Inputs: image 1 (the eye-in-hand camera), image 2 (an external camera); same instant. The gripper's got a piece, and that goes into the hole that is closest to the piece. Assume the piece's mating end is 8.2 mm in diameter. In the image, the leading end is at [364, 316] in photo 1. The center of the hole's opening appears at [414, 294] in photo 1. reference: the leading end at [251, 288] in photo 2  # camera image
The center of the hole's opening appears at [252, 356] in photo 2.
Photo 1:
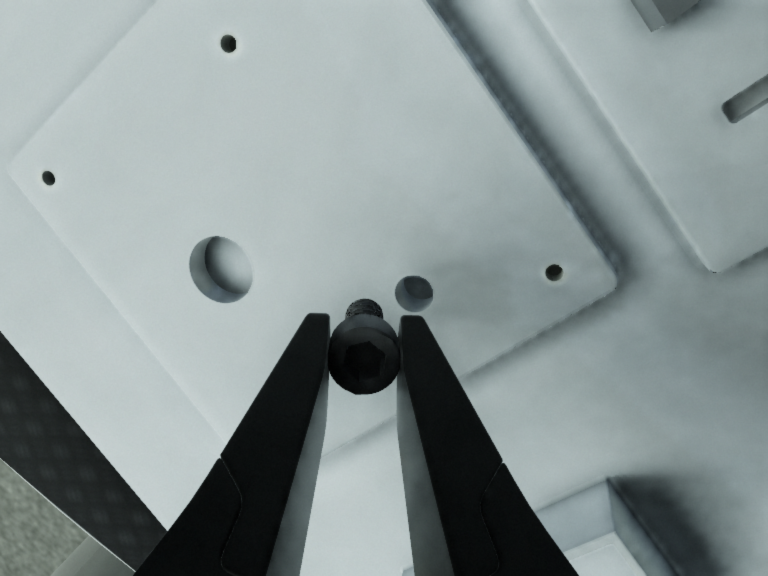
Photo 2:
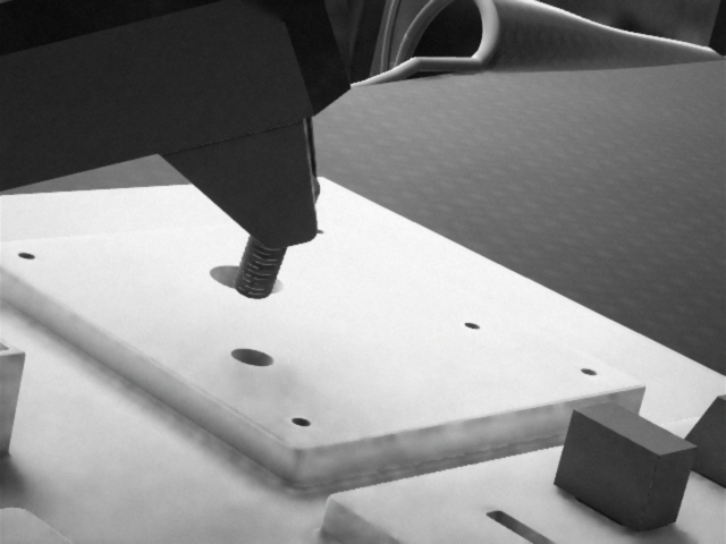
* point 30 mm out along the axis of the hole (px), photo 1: [383, 343]
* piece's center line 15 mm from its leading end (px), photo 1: [364, 337]
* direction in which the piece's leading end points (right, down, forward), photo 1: [-0.03, -0.24, 0.97]
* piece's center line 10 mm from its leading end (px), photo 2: [265, 250]
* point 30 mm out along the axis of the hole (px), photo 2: [282, 221]
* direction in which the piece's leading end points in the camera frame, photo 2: [-0.31, 0.79, 0.53]
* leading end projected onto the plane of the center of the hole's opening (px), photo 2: [240, 340]
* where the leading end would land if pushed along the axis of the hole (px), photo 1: [377, 299]
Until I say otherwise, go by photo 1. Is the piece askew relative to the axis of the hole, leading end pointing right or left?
left
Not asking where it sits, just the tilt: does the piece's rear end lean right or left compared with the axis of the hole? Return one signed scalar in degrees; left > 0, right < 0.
-15.4
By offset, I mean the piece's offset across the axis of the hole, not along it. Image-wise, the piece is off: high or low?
Low
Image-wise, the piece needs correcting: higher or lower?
Higher
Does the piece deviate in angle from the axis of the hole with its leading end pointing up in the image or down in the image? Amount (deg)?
4.2° down
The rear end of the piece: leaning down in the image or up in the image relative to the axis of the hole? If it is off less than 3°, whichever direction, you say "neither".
up
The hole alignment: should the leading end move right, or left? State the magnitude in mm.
8.8 mm right
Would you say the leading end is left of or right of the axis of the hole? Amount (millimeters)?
8.8 mm left
